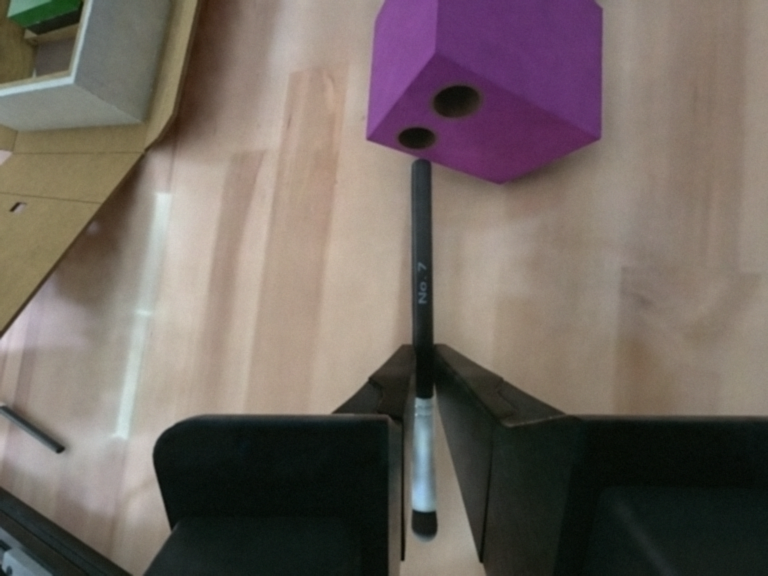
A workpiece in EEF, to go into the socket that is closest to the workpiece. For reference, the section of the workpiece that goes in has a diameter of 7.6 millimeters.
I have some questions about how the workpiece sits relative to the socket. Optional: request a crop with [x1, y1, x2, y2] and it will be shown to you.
[320, 80, 520, 280]
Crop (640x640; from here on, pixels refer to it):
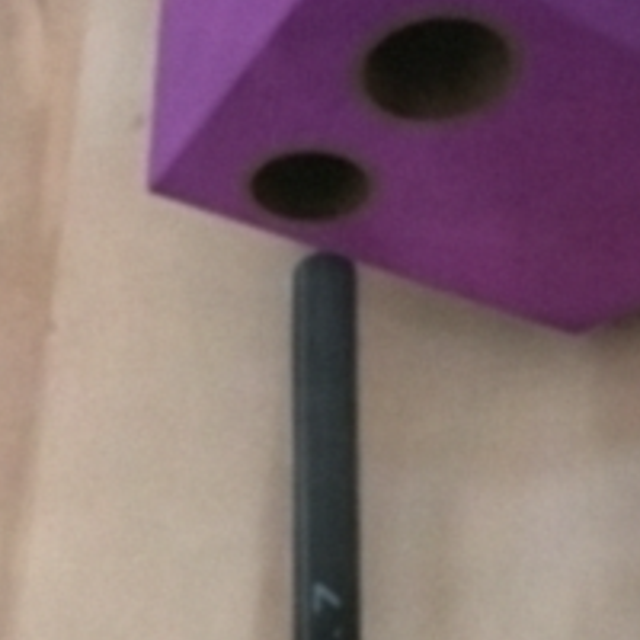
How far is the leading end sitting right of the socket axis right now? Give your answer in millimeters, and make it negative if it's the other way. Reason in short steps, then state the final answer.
Leading end at [323, 253], socket at [309, 188]
Gap along the axis ≈ 8.9 mm
Pushed straight in, it lands at [328, 172]
Its miss has a component of 17.5 px right
Scale that way ≈ 9.38 px/mm
Offset = 17.5 / 9.38 = 1.9 mm
Final answer: 1.9
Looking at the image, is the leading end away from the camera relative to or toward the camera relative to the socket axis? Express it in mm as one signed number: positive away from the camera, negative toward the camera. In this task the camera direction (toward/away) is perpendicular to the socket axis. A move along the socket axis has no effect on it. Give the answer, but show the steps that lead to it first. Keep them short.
Leading end at [323, 253], socket at [309, 188]
Gap along the axis ≈ 8.9 mm
Pushed straight in, it lands at [328, 172]
Its miss has a component of 16.5 px toward the camera
Scale that way ≈ 5.52 px/mm
Offset = 16.5 / 5.52 = 3.0 mm
Final answer: -3.0
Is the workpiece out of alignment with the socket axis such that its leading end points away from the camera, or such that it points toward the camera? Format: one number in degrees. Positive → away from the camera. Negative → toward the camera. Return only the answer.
-9
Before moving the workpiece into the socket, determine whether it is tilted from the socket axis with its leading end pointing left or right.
Left
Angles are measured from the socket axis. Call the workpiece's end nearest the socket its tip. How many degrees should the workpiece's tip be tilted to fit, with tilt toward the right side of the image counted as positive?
4°
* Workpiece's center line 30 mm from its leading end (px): [326, 541]
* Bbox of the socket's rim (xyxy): [250, 151, 370, 221]
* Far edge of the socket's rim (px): [308, 221]
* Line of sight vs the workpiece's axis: 71°
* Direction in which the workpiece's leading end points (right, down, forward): [-0.02, -1.00, -0.07]
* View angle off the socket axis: 59°
